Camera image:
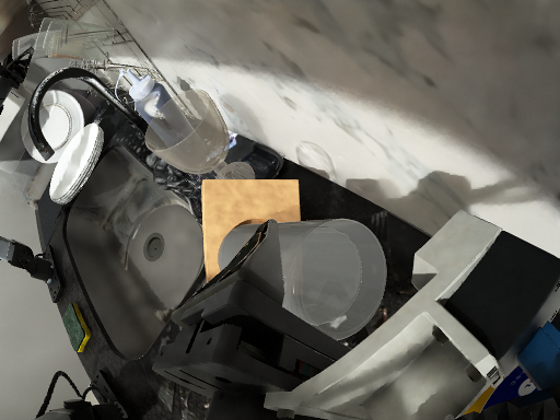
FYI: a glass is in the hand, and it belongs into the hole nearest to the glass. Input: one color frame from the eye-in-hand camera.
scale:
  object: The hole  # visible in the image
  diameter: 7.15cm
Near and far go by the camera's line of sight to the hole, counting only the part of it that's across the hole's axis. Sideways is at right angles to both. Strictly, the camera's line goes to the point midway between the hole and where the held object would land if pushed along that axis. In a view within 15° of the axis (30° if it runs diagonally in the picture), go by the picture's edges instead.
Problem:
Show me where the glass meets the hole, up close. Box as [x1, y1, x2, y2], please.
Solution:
[150, 170, 350, 370]
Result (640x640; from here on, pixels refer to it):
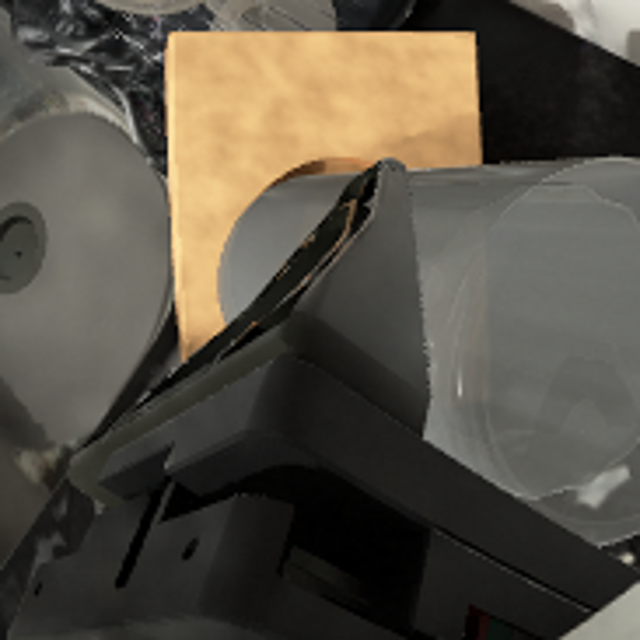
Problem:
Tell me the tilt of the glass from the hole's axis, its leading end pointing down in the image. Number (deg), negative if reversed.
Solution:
4
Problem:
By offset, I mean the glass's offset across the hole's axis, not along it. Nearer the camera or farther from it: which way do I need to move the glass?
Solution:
Farther from it.
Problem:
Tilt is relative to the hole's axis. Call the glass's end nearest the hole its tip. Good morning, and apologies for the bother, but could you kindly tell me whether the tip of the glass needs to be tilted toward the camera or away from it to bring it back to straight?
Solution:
Away
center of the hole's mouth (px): (343,270)
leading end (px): (322,281)
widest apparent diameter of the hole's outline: 225 px
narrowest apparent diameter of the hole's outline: 217 px
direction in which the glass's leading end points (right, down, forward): [-0.43, 0.08, 0.90]
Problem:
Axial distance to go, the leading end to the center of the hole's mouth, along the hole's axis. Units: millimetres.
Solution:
Can't tell exactly from this far: about 0 to 10 mm. A closer look would settle it.
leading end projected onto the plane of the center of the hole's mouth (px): (318,279)
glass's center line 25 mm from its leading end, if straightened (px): (342,292)
